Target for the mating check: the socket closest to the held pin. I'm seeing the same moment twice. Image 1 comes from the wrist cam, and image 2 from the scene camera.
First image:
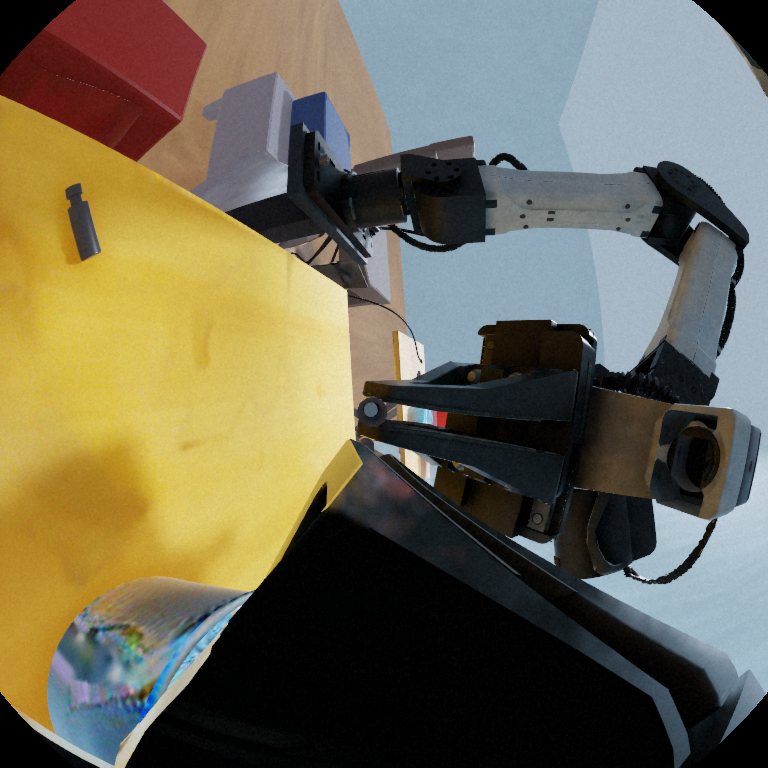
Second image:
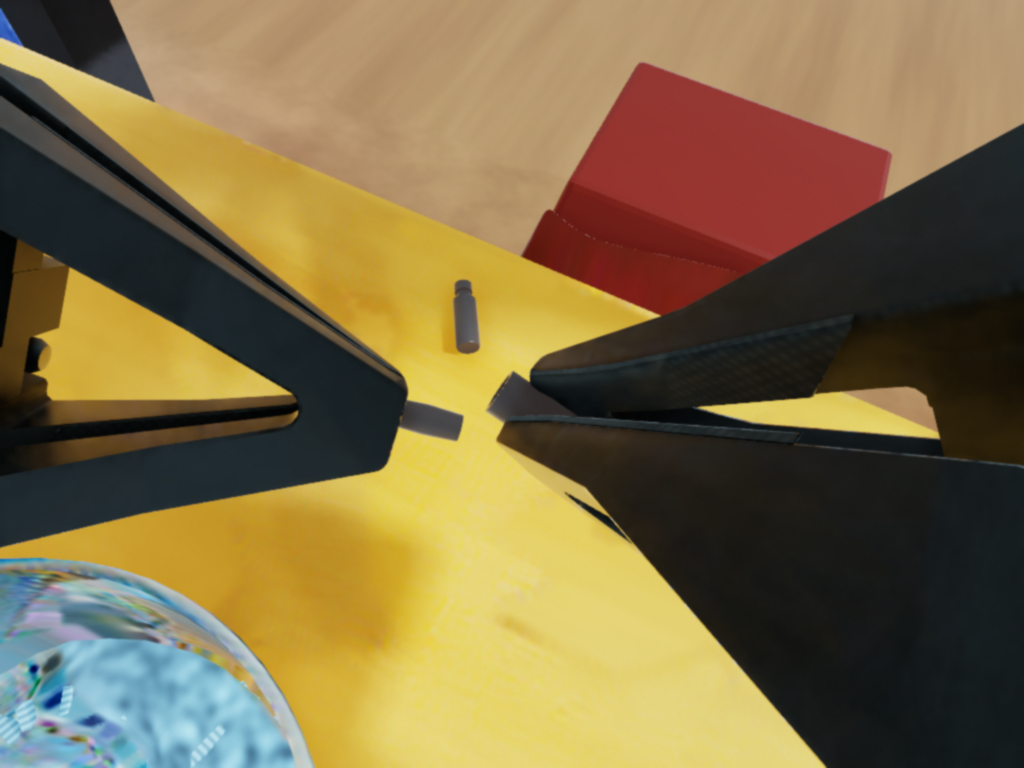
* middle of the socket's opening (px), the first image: (372, 412)
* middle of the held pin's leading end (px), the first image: (365, 445)
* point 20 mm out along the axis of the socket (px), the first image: (373, 418)
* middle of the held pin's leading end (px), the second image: (459, 428)
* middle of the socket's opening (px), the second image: (499, 390)
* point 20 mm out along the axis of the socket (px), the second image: (400, 324)
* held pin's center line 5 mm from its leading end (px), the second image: (430, 420)
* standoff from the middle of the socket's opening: 2.1 mm
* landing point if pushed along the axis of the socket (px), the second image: (470, 435)
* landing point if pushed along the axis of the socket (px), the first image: (365, 443)
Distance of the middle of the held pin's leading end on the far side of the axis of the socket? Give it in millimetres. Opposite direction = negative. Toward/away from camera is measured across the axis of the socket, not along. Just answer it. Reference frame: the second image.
-1.7
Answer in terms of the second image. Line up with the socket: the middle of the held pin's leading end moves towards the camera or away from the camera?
away
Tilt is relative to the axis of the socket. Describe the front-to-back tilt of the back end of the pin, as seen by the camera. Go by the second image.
Leaning toward the camera
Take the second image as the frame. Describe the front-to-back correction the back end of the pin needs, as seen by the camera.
Leaning away from the camera
